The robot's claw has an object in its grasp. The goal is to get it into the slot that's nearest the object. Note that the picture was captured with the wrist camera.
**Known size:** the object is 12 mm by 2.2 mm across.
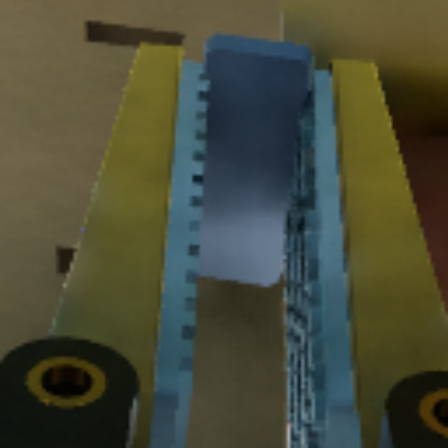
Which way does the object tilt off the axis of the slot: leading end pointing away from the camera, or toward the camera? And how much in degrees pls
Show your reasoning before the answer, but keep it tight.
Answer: If it were straight, the object would be seen about 46° from end-on
It's seen about 46° from end-on
Its rear end leans 46 - 46 = 0°
Answer: 0°

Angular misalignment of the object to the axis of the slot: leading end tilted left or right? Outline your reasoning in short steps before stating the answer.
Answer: Leading end at (230, 276)
30 mm back along its center line: (255, 77)
If it were straight, that would be at (274, 82)
The difference has a component of 19.4 px left
At about 9.24 px/mm, that's 19.4 / 9.24 = 2.1 mm
Its rear end leans asin(2.1 / 30) = 4° that way, so its leading end points right
Answer: right

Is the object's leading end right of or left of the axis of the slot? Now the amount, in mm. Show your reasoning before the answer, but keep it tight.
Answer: Leading end at (230, 276), slot at (113, 267)
Gap along the axis ≈ 7.7 mm
Pushed straight in, it lands at (220, 321)
Its miss has a component of 115.5 px right
Scale that way ≈ 8.2 px/mm
Offset = 115.5 / 8.2 = 14.1 mm
Answer: right, 14.1 mm

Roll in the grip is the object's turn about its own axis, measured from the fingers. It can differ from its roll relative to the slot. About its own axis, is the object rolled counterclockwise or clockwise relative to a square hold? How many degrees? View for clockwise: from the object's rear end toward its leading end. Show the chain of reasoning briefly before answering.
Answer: Across its leading end, its midline runs from (181, 269) to (280, 283)
Square in the fingers, that would run from (181, 271) to (280, 281)
So it's rolled about 4° clockwise
Answer: clockwise, 4°

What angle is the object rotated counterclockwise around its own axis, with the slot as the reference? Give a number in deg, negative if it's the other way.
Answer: -6

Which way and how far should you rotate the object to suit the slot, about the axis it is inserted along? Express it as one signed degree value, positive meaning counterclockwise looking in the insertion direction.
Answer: +6°

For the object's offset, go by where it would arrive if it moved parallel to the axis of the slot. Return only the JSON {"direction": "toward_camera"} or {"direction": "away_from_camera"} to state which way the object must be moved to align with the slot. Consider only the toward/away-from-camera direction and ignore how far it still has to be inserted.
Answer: {"direction": "away_from_camera"}
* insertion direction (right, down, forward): [-0.13, 0.78, 0.62]
